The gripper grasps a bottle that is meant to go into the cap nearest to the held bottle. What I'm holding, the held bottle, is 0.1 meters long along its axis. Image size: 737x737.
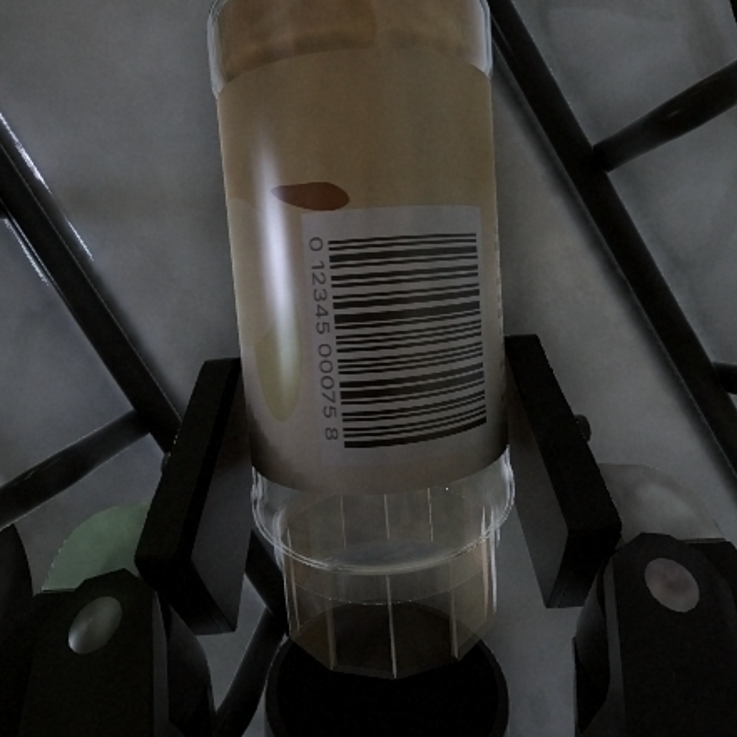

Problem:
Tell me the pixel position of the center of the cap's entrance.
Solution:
(387, 674)
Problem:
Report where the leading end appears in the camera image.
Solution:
(391, 593)
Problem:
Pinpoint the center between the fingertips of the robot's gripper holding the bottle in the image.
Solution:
(375, 375)
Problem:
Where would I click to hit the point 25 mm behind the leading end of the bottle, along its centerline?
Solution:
(381, 460)
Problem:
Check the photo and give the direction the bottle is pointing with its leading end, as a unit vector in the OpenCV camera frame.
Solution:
[0.07, 0.99, 0.09]
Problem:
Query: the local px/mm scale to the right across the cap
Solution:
5.4
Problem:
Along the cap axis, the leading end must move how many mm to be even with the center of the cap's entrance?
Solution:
15.6 mm
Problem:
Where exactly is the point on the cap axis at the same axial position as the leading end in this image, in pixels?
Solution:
(389, 593)
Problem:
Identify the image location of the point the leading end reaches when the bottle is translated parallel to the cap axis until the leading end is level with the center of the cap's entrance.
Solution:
(389, 674)
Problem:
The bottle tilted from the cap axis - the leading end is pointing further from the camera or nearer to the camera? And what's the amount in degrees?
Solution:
1° further
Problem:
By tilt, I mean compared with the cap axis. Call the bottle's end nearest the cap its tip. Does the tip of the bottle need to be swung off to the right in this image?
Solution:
No.
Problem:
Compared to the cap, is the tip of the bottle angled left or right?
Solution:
Right.
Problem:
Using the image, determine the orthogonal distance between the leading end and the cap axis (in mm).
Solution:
0.4
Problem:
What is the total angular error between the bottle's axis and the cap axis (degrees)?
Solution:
5
